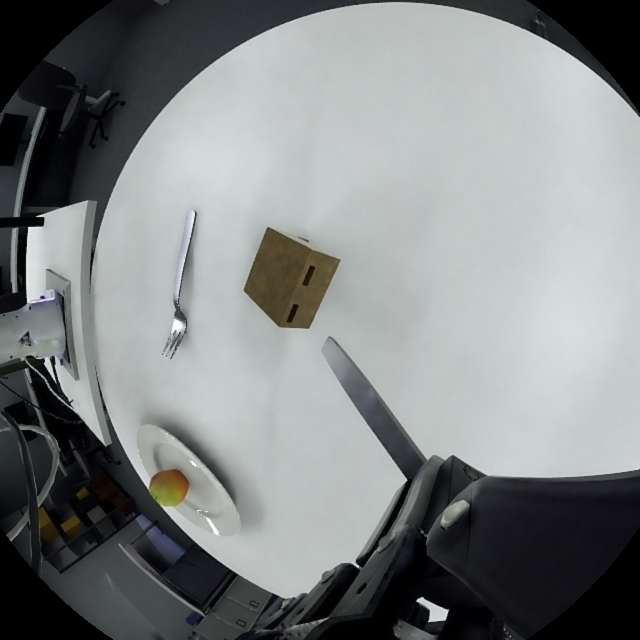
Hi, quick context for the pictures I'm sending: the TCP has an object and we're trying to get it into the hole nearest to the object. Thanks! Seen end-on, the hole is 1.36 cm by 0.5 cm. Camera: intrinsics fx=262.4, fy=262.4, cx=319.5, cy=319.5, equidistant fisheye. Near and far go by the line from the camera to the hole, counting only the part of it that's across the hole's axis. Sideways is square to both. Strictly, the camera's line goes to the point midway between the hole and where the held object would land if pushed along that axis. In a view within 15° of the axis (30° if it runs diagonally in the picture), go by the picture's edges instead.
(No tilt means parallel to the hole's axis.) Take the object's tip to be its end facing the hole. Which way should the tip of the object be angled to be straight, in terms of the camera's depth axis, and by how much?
Toward the camera, 20°
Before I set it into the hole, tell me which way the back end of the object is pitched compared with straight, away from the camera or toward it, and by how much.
Toward the camera by 20°
